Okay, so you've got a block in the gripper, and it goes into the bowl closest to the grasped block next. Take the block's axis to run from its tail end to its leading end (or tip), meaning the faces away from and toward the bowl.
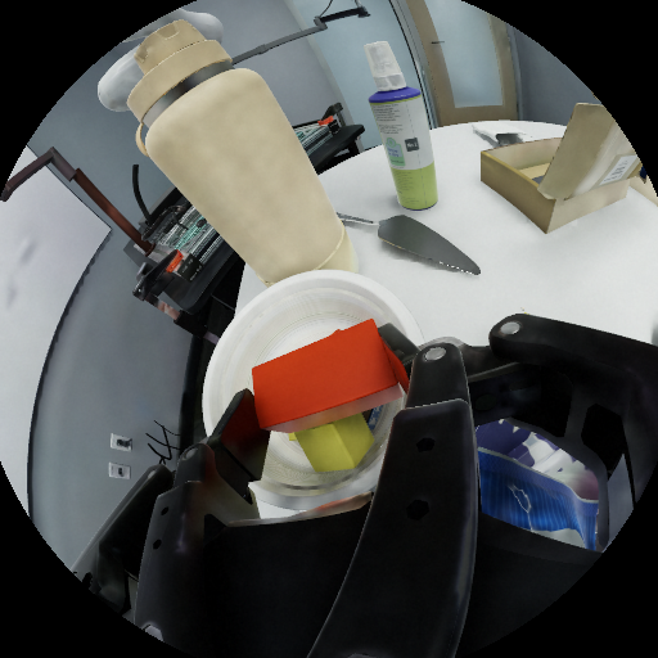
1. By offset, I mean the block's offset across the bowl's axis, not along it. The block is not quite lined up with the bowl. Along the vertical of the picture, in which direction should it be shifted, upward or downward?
Upward
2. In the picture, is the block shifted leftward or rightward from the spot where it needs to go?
It's shifted rightward.
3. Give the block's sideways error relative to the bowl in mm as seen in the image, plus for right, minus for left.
+31.9 mm
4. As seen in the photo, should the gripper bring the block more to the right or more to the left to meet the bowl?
It should bring it more to the left.
